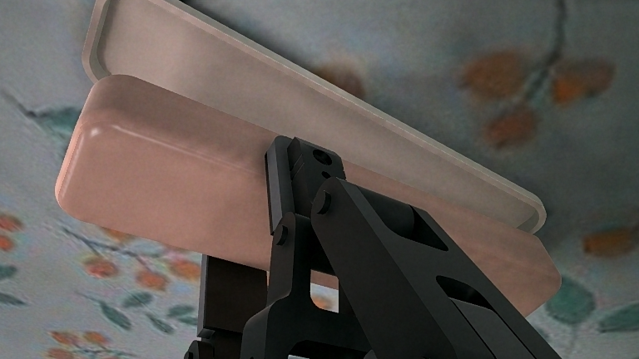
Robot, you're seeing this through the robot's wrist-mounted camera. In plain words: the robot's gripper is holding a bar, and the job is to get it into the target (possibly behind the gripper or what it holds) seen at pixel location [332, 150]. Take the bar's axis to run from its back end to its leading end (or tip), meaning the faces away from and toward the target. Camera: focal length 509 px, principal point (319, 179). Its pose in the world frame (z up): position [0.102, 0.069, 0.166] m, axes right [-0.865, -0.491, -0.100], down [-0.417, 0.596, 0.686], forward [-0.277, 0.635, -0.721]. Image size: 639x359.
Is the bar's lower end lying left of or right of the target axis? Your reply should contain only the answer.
right
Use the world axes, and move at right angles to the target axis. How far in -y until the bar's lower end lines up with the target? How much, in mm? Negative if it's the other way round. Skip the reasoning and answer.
6
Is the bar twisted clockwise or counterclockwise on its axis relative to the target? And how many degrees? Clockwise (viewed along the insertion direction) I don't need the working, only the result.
clockwise, 1°
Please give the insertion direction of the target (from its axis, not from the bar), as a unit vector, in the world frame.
[0.00, 0.00, -1.00]
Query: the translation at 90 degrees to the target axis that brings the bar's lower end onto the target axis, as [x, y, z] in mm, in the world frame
[10.2, -5.9, 0.0]
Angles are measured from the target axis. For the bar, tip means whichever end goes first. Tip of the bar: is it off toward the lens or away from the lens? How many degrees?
Away from the lens, 4°
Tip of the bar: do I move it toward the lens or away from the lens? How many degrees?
Toward the lens, 4°
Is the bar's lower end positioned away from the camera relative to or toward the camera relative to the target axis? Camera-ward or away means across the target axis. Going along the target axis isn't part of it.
away
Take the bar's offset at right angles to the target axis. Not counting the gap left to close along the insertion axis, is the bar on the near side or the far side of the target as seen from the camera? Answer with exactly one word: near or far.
far
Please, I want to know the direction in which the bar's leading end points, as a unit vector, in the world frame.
[0.17, 0.15, -0.97]
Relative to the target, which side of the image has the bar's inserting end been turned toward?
Left
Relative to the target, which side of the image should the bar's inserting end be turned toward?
Right
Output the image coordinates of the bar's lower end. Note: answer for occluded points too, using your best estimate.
(342, 210)
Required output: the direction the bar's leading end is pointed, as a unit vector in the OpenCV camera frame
[-0.12, -0.65, 0.75]
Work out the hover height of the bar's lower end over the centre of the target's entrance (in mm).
23 mm
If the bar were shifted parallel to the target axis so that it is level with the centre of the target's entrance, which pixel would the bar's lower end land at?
(346, 170)
